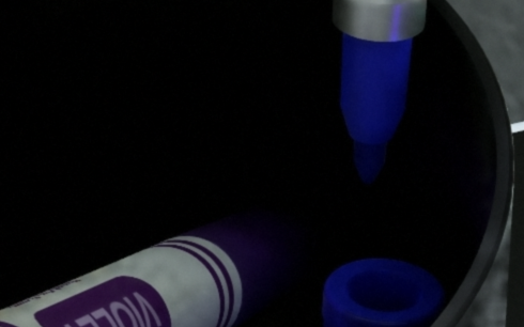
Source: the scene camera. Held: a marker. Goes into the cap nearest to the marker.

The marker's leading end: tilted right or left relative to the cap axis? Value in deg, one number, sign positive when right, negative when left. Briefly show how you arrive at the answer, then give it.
Leading end at (367, 181)
20 mm back along its center line: (377, 42)
If it were straight, that would be at (378, 43)
The difference has a component of 1.7 px left
At about 8.03 px/mm, that's 1.7 / 8.03 = 0.2 mm
Its tail end leans asin(0.2 / 20) = 1° that way, so its leading end points right
Final answer: 1

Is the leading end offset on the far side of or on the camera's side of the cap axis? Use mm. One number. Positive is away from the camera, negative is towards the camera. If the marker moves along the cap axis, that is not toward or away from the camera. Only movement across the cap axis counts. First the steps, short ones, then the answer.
Leading end at (367, 181), cap at (384, 289)
Gap along the axis ≈ 15.7 mm
Pushed straight in, it lands at (359, 283)
Its miss has a component of 4.3 px away from the camera
Scale that way ≈ 4.14 px/mm
Offset = 4.3 / 4.14 = 1.0 mm
Final answer: 1.0

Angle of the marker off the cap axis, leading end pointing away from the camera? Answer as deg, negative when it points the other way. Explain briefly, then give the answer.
Leading end at (367, 181)
20 mm back along its center line: (377, 42)
If it were straight, that would be at (378, 43)
The difference has a component of 1.2 px away from the camera
At about 3.68 px/mm, that's 1.2 / 3.68 = 0.3 mm
Its tail end leans asin(0.3 / 20) = 1° that way, so its leading end points towards the camera
Final answer: -1

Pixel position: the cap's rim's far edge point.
(386, 270)

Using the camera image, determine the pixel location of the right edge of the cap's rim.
(421, 292)

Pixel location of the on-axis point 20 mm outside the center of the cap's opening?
(396, 158)

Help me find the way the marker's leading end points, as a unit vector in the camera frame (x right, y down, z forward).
[-0.09, 0.87, 0.48]

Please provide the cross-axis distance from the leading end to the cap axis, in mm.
3.6
